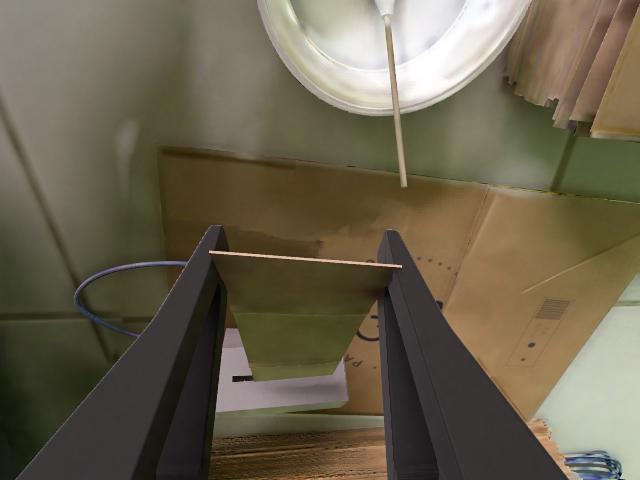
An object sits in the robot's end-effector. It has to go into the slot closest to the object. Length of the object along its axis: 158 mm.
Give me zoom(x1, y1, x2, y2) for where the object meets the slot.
zoom(210, 220, 440, 450)
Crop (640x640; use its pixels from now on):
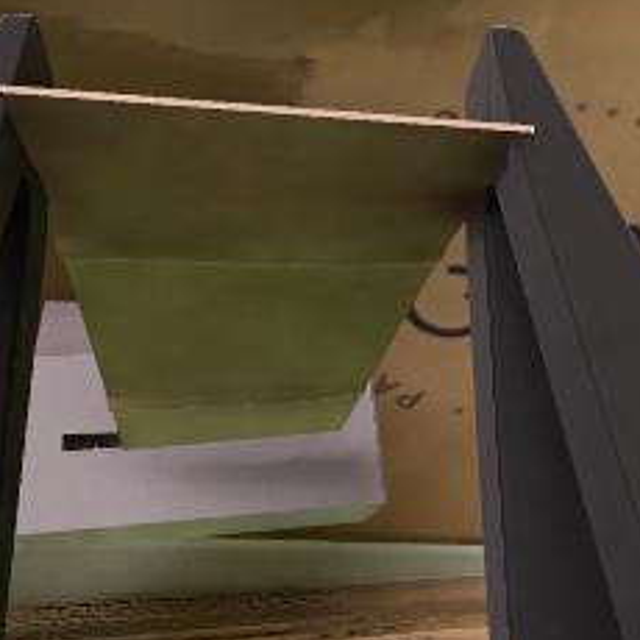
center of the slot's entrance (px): (172, 434)
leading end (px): (233, 439)
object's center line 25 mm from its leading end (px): (236, 414)
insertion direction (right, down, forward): [-0.14, 0.49, 0.86]
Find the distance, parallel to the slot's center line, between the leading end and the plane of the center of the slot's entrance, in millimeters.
Hard to tell when looking along the axis: probably 7 to 35 mm. A look from the side would settle it.
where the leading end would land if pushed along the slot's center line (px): (227, 454)
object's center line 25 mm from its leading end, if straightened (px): (244, 413)
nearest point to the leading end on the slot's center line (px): (175, 418)
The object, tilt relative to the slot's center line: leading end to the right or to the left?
right
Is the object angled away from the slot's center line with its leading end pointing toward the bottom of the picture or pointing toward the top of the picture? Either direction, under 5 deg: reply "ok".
ok
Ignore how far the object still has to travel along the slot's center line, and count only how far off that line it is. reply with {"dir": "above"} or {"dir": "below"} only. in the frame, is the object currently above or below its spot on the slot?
{"dir": "below"}
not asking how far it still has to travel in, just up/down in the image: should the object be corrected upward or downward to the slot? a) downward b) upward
b
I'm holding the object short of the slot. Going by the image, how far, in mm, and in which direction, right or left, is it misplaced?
12.2 mm, right
